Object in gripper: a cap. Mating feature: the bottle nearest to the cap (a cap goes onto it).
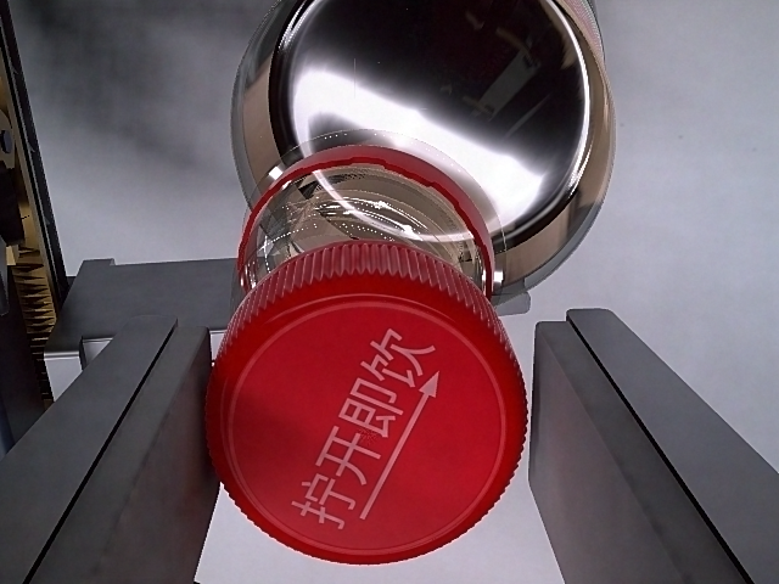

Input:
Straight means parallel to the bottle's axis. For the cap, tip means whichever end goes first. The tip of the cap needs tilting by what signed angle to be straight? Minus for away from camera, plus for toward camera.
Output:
+14°
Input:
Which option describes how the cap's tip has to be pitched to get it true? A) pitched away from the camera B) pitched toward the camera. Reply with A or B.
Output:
B
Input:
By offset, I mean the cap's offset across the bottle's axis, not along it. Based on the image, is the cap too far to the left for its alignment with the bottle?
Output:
No
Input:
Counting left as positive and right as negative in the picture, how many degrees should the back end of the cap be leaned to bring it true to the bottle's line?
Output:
7°
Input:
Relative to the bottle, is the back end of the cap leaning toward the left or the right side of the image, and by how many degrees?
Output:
Toward the right side, 7 degrees
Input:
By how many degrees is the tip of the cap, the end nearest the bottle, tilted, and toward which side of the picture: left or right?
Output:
7° to the left
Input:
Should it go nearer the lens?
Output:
Yes
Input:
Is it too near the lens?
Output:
No
